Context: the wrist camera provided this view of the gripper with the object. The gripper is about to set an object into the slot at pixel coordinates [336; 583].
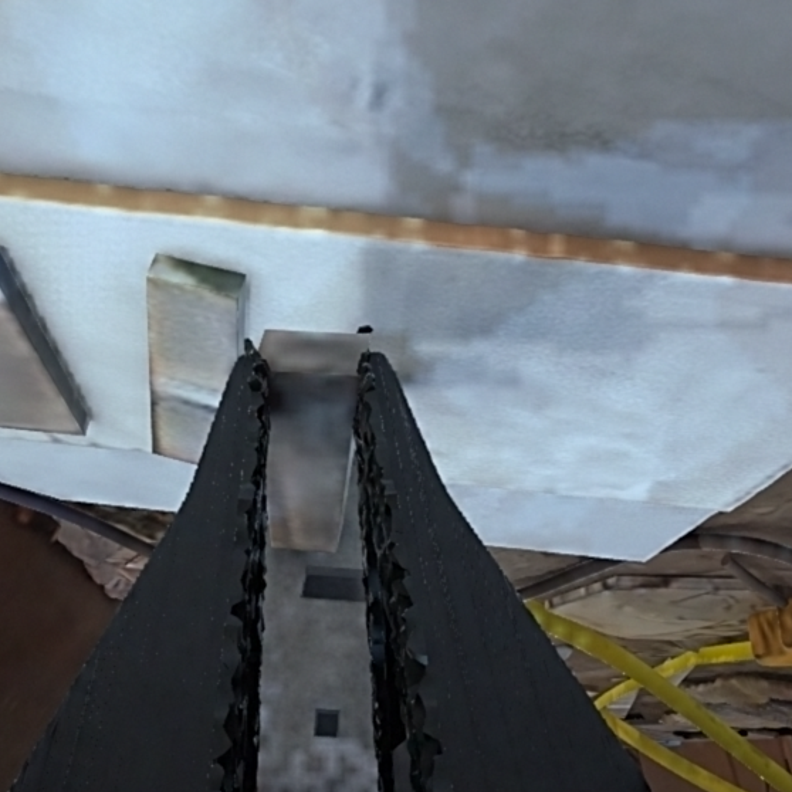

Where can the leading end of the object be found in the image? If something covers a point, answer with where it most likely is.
(307, 536)

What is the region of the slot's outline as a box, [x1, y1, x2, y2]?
[300, 565, 372, 602]

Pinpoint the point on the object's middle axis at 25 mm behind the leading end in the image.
(307, 508)

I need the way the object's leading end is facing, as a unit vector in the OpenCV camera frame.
[-0.06, 0.53, 0.85]

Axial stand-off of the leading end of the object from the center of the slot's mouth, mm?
Unclear when looking along the axis: about 0 to 15 mm. A look from the side would settle it.

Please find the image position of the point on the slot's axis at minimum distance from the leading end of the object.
(337, 579)

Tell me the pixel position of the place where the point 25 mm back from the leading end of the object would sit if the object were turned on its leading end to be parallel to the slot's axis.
(308, 507)

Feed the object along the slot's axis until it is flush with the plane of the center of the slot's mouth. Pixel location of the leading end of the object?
(306, 541)

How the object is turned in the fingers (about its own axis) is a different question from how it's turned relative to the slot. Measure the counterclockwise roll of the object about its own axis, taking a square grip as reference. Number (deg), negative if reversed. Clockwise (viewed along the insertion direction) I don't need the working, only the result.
-9

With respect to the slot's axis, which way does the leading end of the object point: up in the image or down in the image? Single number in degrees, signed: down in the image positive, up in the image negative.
-1

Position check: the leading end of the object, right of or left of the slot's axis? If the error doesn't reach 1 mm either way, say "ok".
Left

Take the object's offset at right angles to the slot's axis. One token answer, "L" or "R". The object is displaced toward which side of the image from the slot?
L

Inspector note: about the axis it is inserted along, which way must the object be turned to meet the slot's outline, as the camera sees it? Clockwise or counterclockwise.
counterclockwise

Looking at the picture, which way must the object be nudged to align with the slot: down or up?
Down

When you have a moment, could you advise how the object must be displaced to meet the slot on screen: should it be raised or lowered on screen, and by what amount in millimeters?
Lowered, 11 mm
